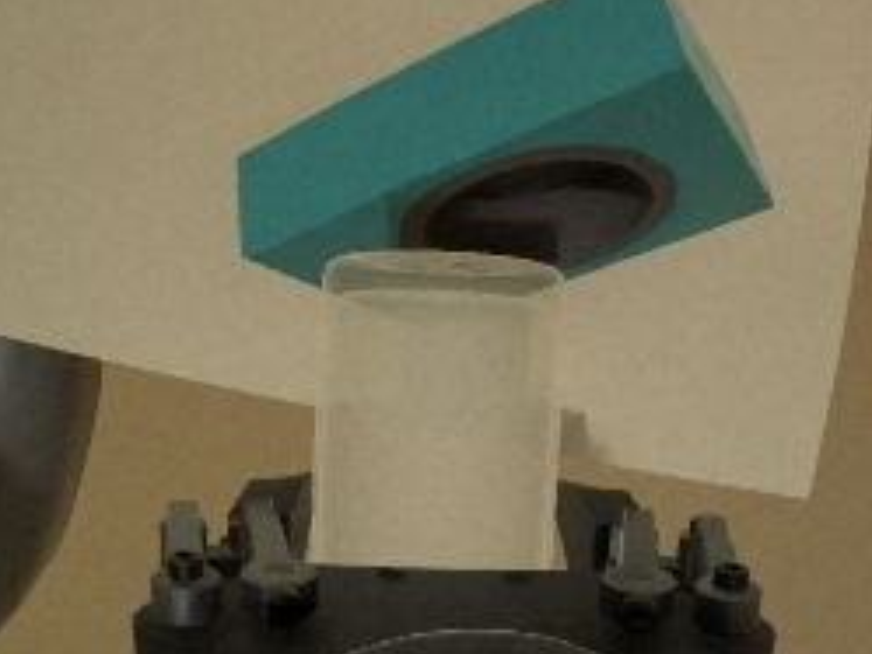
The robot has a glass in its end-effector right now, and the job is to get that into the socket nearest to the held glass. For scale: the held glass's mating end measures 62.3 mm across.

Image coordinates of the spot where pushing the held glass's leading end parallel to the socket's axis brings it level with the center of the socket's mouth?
(439, 228)

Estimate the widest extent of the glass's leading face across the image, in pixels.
232

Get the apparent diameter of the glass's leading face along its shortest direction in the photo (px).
26

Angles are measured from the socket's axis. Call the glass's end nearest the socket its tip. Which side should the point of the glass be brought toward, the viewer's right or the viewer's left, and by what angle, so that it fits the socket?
The viewer's left, 13°

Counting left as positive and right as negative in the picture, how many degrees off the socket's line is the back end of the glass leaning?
13°

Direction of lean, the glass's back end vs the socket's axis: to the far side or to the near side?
far side

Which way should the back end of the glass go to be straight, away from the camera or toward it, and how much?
Toward the camera, 17 degrees.

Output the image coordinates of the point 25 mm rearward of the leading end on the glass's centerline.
(440, 361)

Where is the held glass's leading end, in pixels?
(445, 264)

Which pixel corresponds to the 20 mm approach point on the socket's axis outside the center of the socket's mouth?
(553, 289)

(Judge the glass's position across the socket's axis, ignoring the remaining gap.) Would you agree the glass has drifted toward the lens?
Yes

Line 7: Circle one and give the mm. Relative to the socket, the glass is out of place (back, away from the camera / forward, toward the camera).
Forward, toward the camera, 6.7 mm

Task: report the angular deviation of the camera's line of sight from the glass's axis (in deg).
84

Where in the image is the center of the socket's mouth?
(539, 221)

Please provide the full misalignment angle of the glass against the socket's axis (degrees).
21
